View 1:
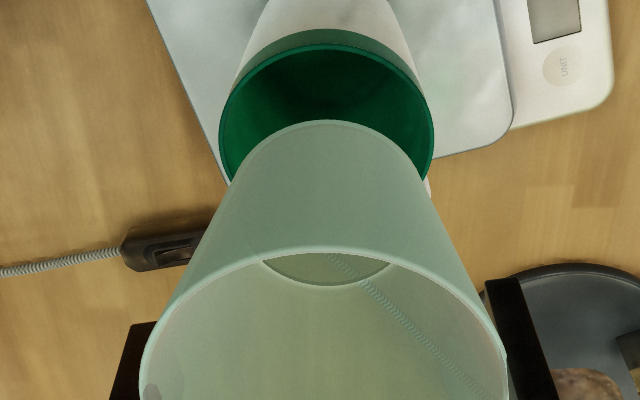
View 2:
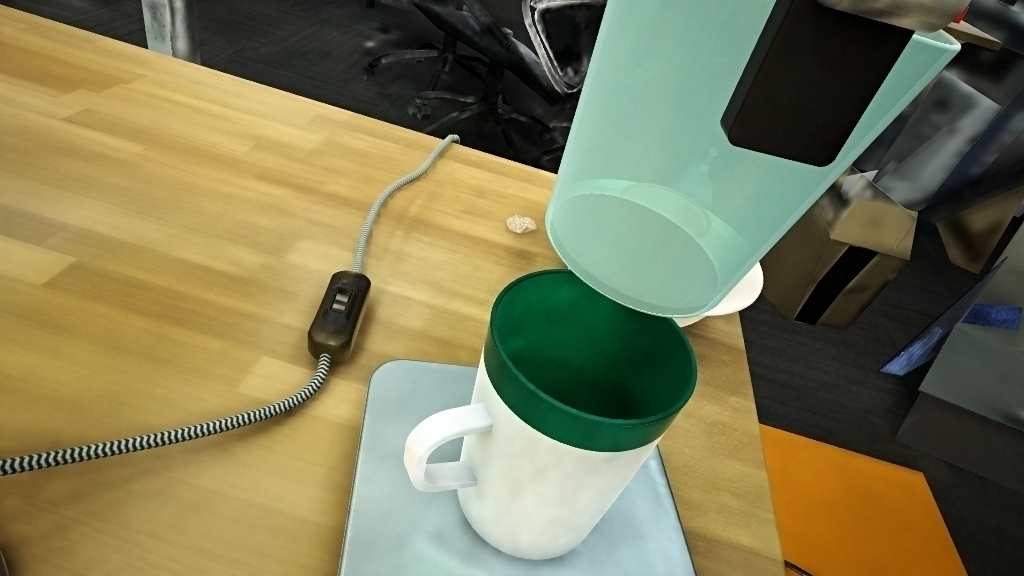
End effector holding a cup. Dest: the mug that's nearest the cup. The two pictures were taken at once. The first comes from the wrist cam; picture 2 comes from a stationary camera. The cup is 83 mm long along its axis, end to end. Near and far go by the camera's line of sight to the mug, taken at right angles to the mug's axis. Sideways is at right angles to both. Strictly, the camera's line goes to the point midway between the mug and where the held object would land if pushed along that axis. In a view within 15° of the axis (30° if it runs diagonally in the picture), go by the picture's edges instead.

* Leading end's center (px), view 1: (327, 207)
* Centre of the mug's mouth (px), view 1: (326, 147)
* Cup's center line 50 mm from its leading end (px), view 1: (325, 308)
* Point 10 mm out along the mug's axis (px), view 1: (325, 161)
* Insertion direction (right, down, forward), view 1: [0.01, -0.55, 0.83]
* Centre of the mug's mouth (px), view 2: (595, 335)
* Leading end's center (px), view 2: (633, 252)
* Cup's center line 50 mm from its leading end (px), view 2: (716, 102)
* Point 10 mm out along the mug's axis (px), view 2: (604, 315)
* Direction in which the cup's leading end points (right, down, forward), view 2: [-0.30, 0.73, 0.62]
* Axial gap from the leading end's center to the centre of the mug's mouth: 37 mm
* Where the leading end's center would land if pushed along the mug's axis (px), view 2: (595, 337)
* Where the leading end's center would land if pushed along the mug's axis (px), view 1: (328, 146)

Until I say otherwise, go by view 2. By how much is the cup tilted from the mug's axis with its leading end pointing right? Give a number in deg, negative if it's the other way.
-5

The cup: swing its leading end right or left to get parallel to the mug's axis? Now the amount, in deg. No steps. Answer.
Right, 5 degrees
